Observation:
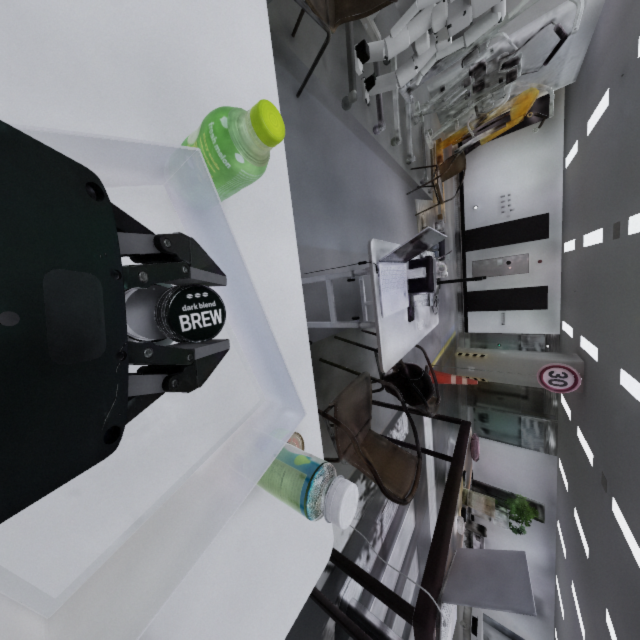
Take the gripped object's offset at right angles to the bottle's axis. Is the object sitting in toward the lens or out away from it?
out

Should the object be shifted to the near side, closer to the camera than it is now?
Yes

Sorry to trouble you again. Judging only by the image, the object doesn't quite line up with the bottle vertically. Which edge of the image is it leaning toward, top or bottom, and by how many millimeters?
Bottom, 2 mm
